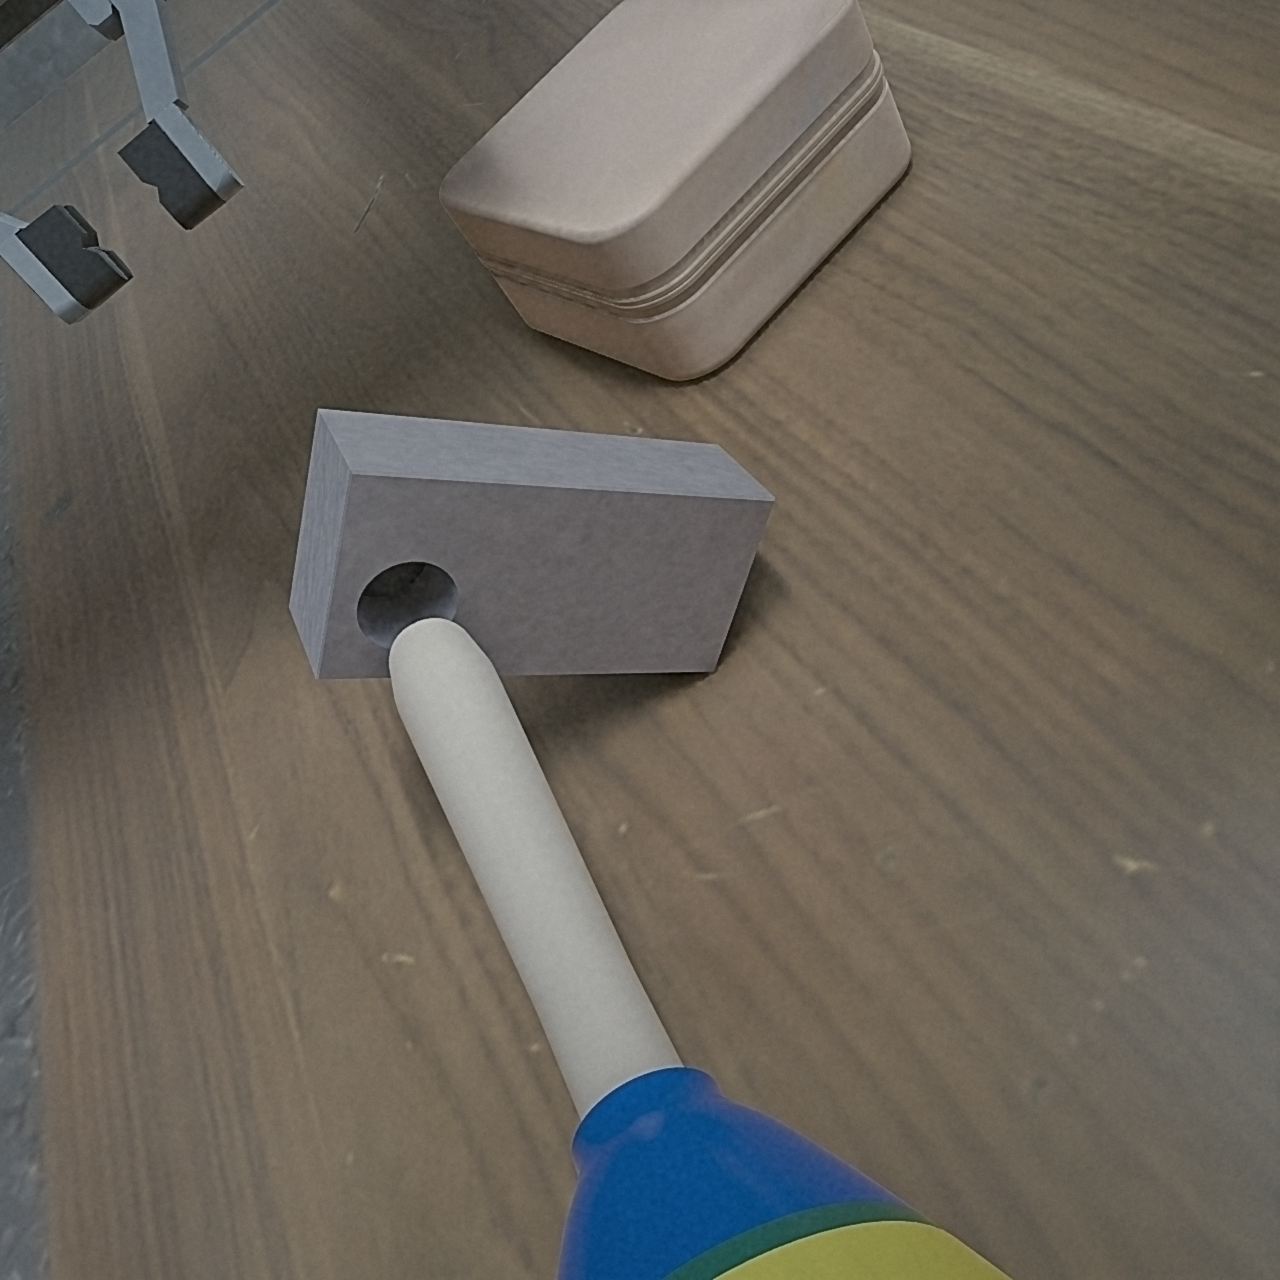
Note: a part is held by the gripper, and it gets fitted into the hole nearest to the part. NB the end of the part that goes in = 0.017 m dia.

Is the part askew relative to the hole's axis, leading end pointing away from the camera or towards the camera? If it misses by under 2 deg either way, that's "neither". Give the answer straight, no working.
away

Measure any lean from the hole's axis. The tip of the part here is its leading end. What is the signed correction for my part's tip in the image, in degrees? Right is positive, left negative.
-2°

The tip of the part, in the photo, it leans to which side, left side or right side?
right

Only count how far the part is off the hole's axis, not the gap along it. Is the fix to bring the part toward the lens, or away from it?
Toward the lens, 3.8 mm.

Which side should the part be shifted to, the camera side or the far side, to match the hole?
The camera side, 3.8 mm.

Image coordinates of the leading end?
(427, 648)

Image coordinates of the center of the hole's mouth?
(408, 606)

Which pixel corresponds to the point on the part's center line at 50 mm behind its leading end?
(506, 823)

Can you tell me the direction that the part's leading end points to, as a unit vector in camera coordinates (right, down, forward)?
[-0.36, -0.49, 0.80]

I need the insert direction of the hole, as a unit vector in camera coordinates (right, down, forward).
[-0.41, -0.55, 0.73]

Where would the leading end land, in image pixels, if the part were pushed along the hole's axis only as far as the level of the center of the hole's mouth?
(414, 622)

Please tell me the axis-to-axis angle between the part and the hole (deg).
6 deg
